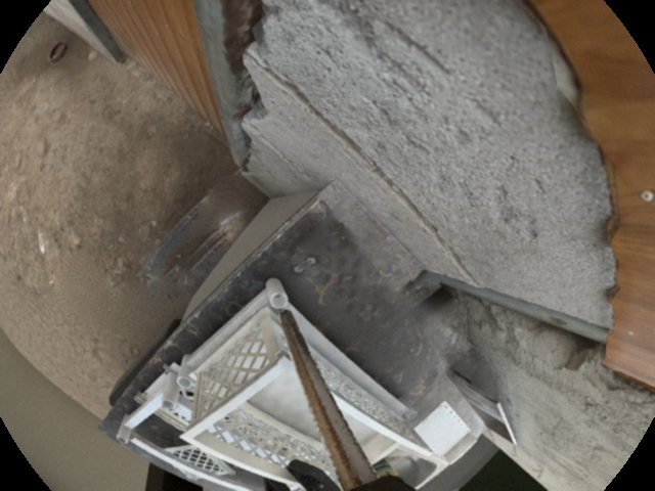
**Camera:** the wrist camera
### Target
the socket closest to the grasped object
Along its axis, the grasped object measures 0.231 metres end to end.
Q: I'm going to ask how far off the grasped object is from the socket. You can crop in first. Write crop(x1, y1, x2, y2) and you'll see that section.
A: crop(230, 250, 340, 360)
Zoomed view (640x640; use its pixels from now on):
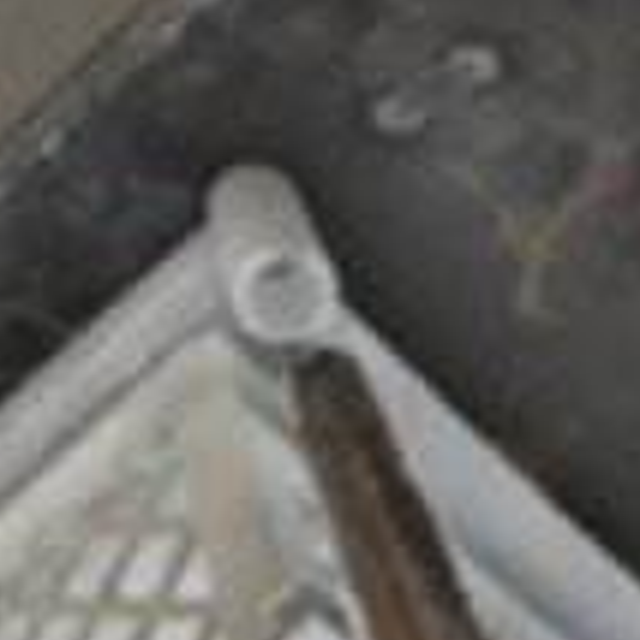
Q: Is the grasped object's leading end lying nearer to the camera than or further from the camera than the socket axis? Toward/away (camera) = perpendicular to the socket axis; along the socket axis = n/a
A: Further
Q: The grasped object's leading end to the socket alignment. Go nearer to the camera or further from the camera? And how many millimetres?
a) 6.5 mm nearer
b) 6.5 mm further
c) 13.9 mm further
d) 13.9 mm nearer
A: a
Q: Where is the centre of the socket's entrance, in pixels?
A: (285, 296)
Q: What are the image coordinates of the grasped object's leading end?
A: (322, 386)
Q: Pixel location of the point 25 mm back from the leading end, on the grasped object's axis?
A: (344, 446)
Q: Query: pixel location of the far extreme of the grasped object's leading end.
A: (336, 423)
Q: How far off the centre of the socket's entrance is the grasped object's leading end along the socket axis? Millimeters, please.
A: Unclear from this far: roughly 20 to 49 mm. A closer look would settle it.
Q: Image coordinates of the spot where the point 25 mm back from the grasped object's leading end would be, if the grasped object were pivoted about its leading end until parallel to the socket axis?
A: (348, 453)
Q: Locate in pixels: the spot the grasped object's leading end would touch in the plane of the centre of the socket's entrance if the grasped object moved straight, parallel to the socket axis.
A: (297, 324)
